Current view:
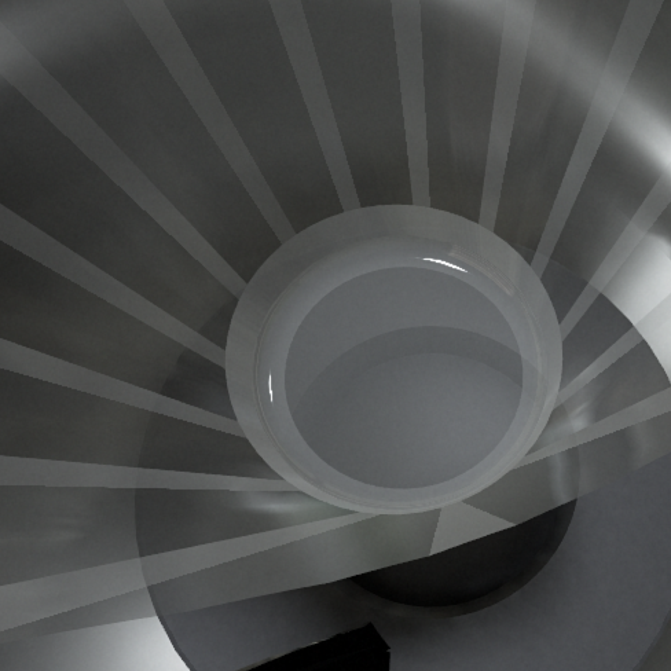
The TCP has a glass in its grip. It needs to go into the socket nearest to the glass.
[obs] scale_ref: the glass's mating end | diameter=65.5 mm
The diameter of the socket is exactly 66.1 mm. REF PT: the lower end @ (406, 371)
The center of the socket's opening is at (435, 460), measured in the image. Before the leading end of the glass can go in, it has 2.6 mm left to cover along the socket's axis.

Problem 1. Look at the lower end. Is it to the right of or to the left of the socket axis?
left

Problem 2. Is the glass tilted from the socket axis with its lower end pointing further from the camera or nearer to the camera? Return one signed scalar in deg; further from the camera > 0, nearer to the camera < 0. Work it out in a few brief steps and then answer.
If it were straight, the glass would be seen about 25° from end-on
It's seen about 25° from end-on
Its tail end leans 25 - 25 = 0°
So: 0

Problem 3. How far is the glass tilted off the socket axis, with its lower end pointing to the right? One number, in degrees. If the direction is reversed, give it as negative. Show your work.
Lower end at (406, 371)
50 mm back along its center line: (338, 156)
If it were straight, that would be at (361, 150)
The difference has a component of 23.9 px to the left
At about 10.56 px/mm, that's 23.9 / 10.56 = 2.3 mm
Its tail end leans asin(2.3 / 50) = 3° that way, so its lower end points to the right
So: +3

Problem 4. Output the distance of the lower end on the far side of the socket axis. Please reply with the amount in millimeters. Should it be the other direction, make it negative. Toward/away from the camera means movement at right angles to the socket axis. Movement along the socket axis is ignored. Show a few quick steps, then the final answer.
Lower end at (406, 371), socket at (435, 460)
Gap along the axis ≈ 2.6 mm
Pushed straight in, it lands at (407, 376)
Its miss has a component of 87.4 px further from the camera
Scale that way ≈ 4.2 px/mm
Offset = 87.4 / 4.2 = 20.8 mm
So: +20.8
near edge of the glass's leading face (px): (426, 503)
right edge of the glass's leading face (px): (535, 352)
